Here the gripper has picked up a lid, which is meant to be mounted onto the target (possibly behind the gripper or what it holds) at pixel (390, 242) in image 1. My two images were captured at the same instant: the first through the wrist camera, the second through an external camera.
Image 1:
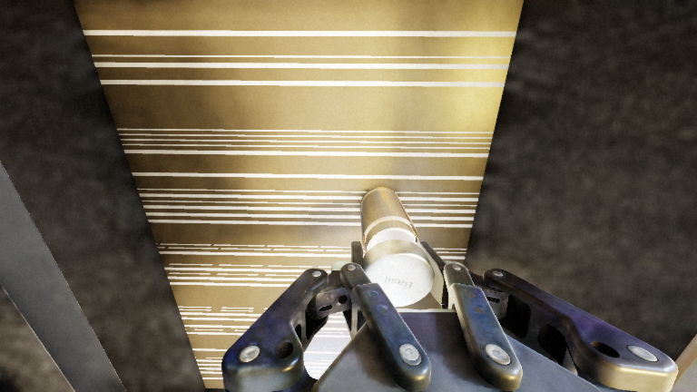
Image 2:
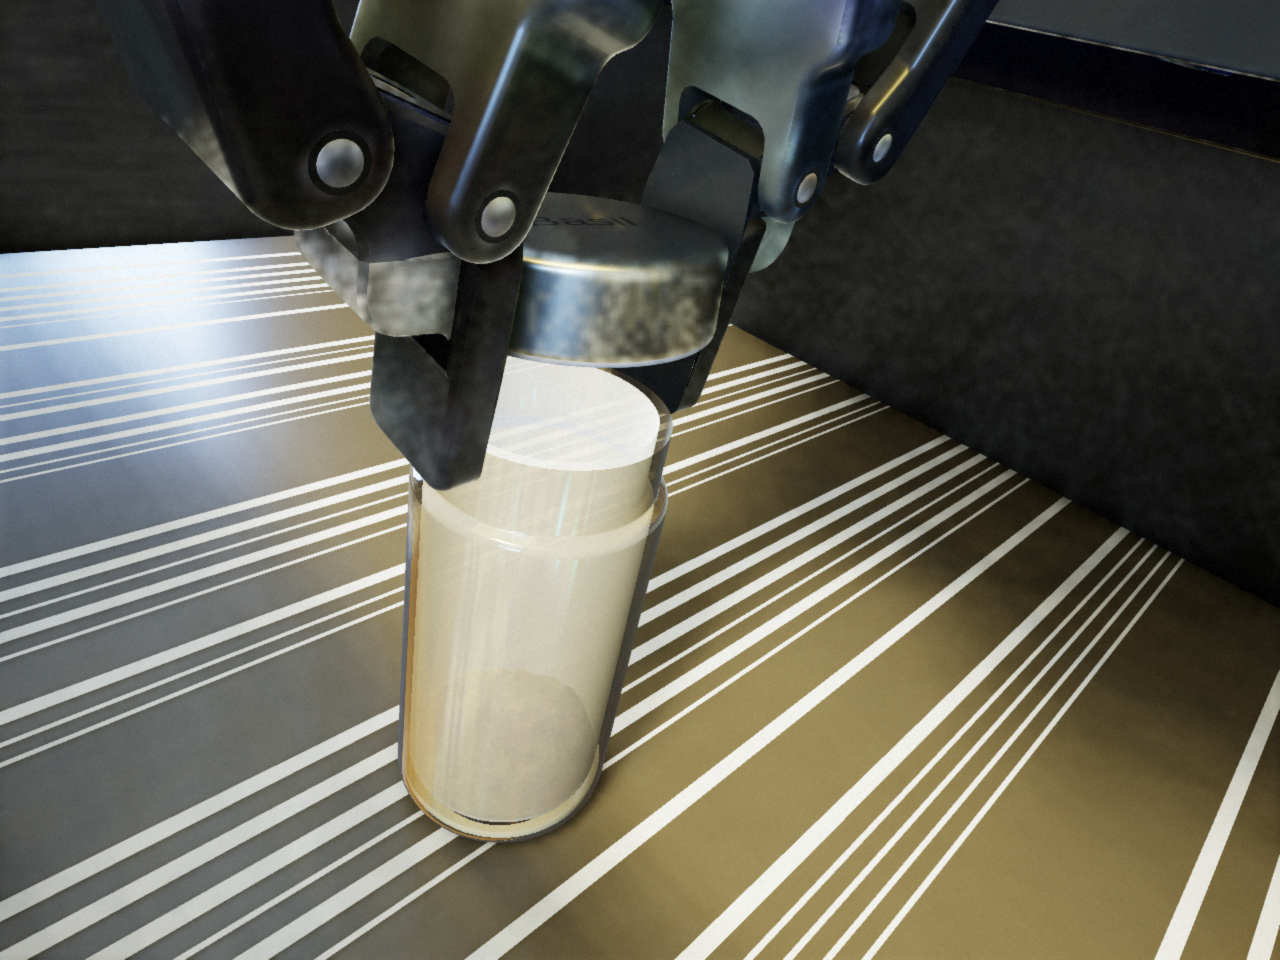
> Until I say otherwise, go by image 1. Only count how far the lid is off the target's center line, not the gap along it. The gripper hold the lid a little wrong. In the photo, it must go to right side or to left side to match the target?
Right side
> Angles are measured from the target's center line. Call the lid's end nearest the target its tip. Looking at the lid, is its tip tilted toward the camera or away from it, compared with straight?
toward
